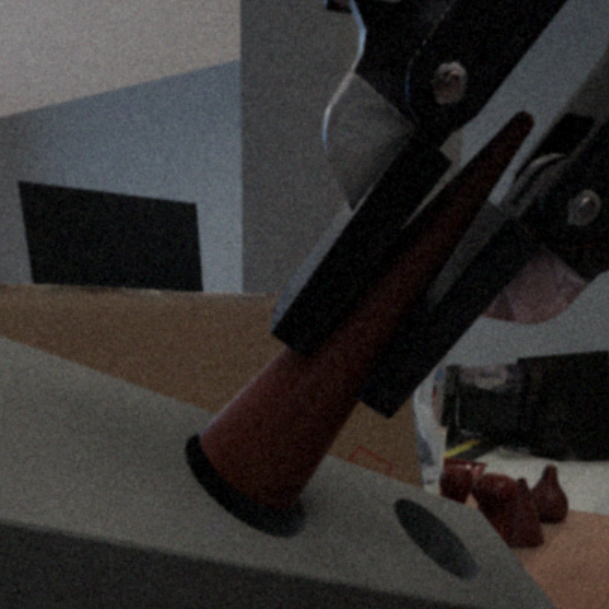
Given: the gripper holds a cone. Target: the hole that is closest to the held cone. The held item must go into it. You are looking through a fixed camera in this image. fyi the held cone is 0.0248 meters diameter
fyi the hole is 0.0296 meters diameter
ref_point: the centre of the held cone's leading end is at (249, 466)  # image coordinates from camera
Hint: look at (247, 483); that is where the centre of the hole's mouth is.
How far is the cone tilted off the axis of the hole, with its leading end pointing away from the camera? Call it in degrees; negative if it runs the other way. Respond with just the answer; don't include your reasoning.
+0.9
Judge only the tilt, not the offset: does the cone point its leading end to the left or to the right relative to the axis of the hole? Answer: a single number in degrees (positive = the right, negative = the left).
-0.3
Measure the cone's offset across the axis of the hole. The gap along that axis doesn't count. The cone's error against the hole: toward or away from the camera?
Away
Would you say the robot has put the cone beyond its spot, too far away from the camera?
Yes
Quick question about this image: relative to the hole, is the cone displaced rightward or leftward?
It's displaced leftward.
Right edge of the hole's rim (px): (304, 529)
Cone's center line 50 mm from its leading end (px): (413, 259)
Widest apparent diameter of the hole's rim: 146 px
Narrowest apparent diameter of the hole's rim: 62 px
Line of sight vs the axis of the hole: 64.8 deg
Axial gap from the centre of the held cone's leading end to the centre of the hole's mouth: 1.1 mm
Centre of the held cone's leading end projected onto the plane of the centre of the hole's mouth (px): (246, 470)
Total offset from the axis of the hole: 5.3 mm
